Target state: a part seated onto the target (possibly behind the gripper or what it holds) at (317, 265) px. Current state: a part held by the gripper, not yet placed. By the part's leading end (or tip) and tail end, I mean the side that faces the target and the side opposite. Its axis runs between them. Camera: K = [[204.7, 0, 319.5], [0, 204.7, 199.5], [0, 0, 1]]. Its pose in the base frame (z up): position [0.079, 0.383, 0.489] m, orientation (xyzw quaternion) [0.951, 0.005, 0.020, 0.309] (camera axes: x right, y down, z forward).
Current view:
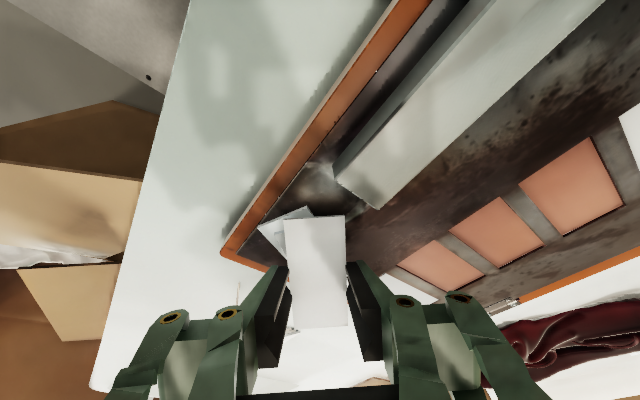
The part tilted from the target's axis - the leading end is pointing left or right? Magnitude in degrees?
0°

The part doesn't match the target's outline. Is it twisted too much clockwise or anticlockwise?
clockwise

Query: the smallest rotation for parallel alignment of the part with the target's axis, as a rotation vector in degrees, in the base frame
[23, 1, 0]

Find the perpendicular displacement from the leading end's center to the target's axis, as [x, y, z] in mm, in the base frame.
[0.0, -12.4, 0.0]

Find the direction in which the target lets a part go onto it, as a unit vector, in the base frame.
[0.00, 0.00, -1.00]

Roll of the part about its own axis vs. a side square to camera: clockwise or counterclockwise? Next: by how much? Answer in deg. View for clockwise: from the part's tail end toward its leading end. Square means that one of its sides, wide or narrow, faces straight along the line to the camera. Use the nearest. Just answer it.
2° counterclockwise

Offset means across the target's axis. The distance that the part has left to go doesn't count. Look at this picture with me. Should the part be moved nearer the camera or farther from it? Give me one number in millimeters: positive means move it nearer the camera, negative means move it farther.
-12.4 mm

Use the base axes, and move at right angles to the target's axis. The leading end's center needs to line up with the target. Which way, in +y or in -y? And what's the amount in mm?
12.4 mm -y

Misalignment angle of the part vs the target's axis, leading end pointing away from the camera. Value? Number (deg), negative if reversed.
23

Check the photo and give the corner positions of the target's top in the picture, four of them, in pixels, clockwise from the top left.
[273, 234], [329, 222], [350, 288], [308, 296]

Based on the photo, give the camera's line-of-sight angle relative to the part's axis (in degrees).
33

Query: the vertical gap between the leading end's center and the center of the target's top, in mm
15.9

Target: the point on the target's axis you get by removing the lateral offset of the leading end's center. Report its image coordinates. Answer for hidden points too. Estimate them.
[317, 285]

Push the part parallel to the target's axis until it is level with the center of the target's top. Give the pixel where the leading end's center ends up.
[317, 253]
